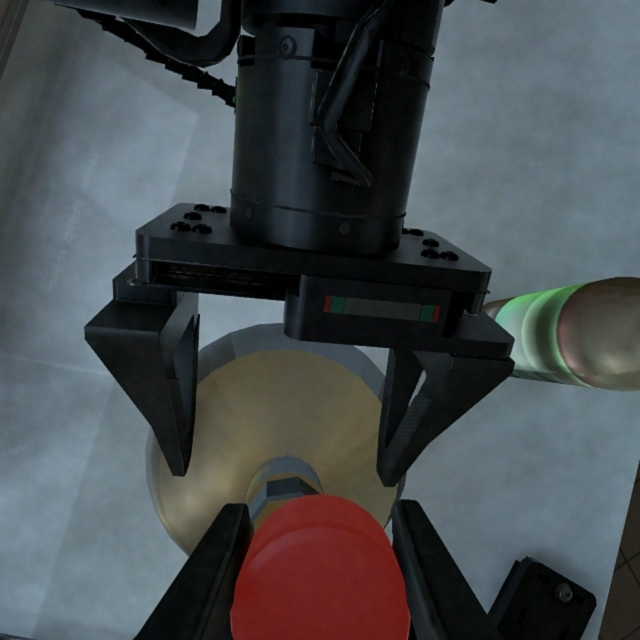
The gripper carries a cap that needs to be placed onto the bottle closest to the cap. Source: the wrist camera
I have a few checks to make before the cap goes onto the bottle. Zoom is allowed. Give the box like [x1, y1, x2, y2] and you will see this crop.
[140, 330, 450, 640]
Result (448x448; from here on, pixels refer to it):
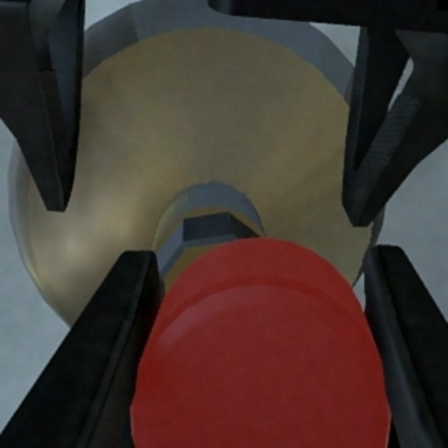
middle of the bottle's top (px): (215, 299)
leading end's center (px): (260, 343)
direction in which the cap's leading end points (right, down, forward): [0.00, 0.08, 1.00]
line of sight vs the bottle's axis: 22°
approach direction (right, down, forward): [-0.11, 0.05, 0.99]
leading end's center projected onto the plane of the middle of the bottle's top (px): (241, 257)

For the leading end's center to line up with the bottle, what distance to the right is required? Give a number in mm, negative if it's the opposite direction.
-6.5

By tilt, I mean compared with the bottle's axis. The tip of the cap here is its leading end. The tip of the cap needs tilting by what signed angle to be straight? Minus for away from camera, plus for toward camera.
+2°

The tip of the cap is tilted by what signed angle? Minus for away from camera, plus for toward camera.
-2°

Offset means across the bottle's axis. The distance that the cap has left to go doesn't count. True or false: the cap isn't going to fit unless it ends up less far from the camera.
False

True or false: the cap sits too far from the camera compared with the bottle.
False

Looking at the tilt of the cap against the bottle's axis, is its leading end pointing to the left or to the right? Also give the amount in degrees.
6° right

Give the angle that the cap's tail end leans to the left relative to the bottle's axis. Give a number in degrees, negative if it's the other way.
+6
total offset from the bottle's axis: 9.7 mm
